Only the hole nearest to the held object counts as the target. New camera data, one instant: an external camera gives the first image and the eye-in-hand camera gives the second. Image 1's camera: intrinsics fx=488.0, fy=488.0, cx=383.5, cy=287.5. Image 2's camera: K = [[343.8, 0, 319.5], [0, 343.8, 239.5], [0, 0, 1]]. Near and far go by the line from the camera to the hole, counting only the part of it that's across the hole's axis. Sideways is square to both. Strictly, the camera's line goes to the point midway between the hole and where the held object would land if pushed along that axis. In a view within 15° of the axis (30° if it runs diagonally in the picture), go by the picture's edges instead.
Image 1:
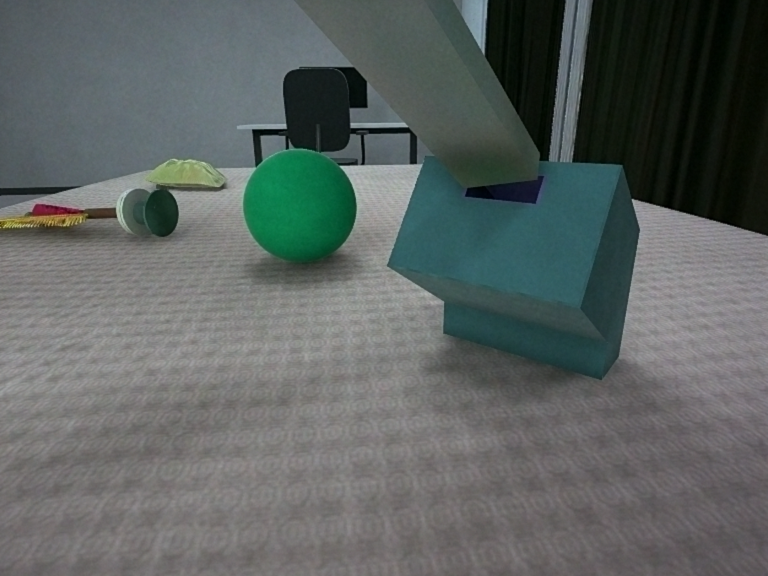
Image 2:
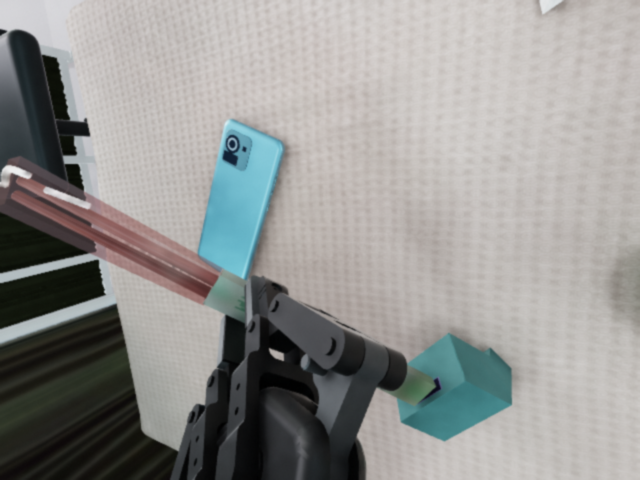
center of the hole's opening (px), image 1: [502, 186]
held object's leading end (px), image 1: [500, 171]
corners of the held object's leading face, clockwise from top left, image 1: [467, 164], [540, 153], [537, 180], [463, 188]
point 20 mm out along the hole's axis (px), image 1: [476, 151]
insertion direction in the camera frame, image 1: [0.53, 0.29, 0.80]
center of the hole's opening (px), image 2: [427, 390]
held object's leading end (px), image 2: [423, 391]
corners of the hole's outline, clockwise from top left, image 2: [415, 392], [437, 377], [440, 388], [417, 403]
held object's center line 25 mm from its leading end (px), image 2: [395, 377]
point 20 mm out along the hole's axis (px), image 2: [405, 380]
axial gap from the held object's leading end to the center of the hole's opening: 0.0045 m
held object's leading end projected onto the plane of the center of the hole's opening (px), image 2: [428, 394]
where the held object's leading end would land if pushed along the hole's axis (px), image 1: [505, 179]
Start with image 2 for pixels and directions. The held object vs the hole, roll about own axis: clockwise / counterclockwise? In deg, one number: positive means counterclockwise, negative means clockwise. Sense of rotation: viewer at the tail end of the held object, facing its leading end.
+11
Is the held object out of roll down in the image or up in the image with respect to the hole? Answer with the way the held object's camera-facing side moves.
up
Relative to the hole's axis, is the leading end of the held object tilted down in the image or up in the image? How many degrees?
1 degree down
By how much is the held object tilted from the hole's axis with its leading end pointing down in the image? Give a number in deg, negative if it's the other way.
+1
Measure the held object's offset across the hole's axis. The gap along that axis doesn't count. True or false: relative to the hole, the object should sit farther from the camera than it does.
True
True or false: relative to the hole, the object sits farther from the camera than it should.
False
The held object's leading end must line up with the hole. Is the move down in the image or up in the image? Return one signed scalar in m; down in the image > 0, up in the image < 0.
-0.0018
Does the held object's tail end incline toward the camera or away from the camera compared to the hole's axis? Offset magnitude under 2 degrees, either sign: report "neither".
neither
